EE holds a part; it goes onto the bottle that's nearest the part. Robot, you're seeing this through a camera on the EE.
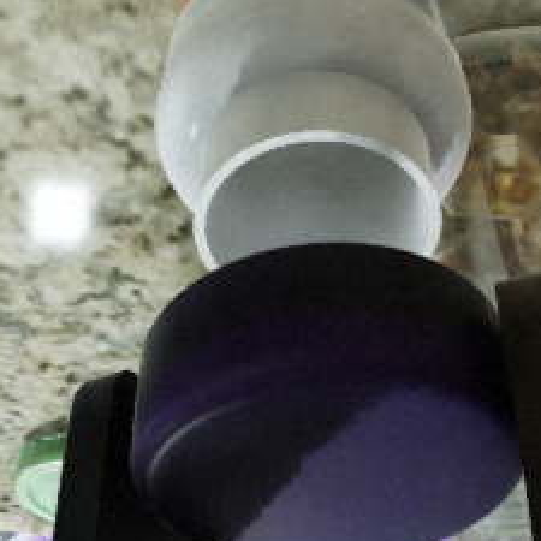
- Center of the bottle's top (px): [317, 232]
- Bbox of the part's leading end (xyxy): [140, 238, 505, 465]
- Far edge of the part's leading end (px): [328, 464]
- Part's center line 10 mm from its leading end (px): [331, 450]
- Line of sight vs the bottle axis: 42.6°
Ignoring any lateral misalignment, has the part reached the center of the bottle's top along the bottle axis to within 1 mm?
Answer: No
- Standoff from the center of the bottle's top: 27.8 mm
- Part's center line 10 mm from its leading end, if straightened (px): [328, 450]
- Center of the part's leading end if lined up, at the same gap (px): [324, 398]
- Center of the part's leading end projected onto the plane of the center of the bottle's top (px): [318, 205]
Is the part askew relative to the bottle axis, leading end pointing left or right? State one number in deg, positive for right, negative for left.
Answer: -1.5
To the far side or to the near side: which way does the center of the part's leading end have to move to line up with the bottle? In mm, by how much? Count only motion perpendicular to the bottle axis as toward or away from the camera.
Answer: 4.9 mm to the far side
